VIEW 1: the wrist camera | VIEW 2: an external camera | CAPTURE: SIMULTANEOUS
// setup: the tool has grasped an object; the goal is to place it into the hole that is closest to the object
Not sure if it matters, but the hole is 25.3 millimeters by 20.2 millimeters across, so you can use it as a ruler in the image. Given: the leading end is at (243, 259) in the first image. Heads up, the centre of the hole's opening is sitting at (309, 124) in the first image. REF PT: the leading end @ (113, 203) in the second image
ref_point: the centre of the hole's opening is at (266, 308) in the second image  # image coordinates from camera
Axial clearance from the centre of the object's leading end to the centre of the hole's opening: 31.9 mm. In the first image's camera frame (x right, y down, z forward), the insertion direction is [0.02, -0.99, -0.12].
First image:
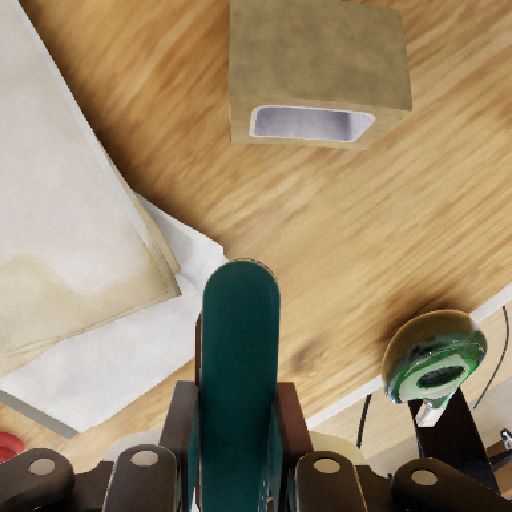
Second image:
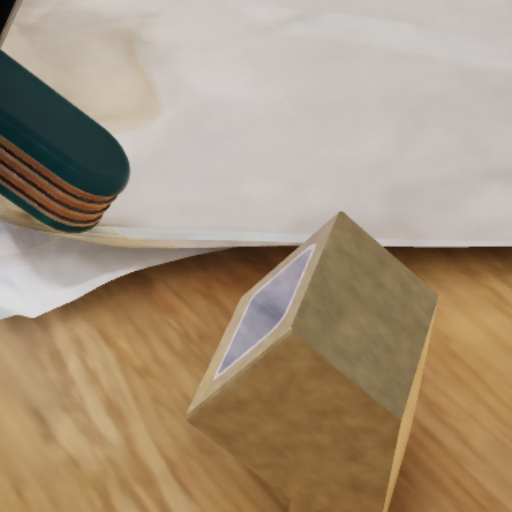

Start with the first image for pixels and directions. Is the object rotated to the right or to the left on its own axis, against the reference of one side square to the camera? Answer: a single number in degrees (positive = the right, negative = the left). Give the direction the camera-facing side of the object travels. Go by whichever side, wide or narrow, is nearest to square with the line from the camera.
-4

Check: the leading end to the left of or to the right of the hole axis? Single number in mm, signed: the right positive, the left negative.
-16.1

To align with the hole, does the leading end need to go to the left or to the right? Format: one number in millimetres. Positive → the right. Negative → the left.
16.1

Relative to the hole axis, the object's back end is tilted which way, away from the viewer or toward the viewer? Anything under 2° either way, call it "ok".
away

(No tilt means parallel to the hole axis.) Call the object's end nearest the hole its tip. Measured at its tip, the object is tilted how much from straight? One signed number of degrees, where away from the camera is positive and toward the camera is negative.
-4°

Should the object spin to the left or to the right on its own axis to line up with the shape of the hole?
right

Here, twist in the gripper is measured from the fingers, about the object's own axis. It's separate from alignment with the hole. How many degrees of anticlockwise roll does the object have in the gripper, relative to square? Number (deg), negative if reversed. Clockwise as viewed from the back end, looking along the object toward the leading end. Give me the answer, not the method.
5

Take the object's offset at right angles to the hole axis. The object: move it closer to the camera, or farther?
Closer
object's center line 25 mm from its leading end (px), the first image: (241, 351)
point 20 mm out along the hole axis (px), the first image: (310, 207)
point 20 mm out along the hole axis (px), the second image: (183, 241)
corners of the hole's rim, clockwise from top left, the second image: (253, 296), (315, 242), (281, 322), (216, 376)
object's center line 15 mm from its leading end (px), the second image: (48, 155)
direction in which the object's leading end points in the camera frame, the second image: [0.77, 0.56, 0.32]
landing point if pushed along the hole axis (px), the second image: (239, 305)
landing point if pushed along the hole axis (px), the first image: (245, 141)
